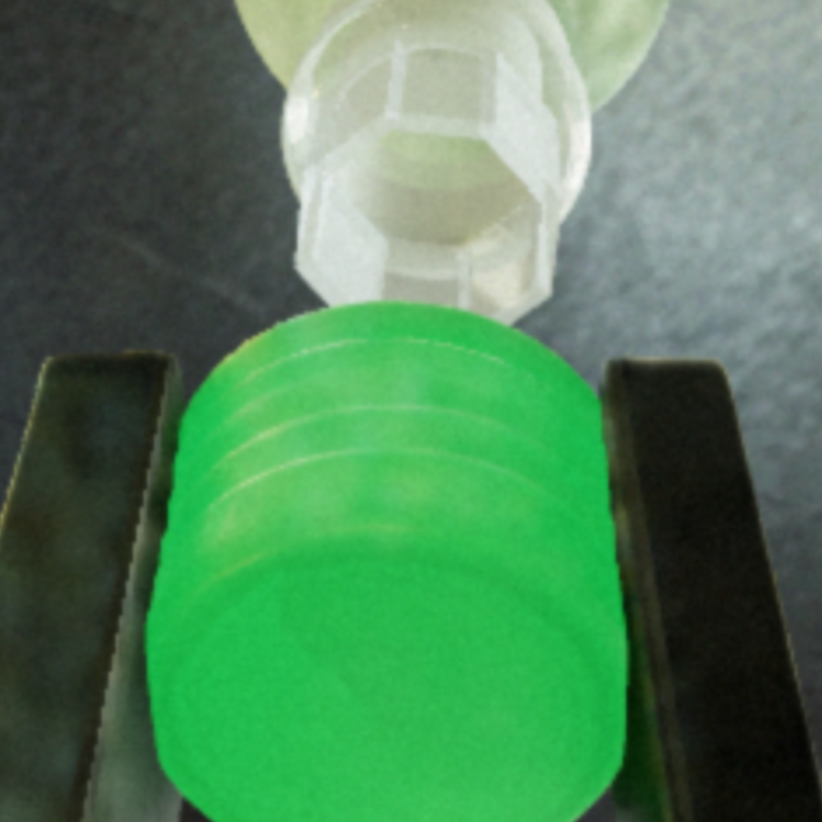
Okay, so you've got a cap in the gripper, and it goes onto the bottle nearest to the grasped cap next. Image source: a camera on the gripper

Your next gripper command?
Swing the cap's back end 9° nearer to the camera, pivoting on its leading end. Shift the cap 2 mm further from the camera. Then push it straight on.
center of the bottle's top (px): (427, 234)
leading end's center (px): (399, 461)
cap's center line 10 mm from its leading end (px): (391, 595)
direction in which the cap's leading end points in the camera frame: [0.03, -0.44, 0.90]

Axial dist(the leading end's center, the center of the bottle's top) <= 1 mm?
no
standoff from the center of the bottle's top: 31 mm
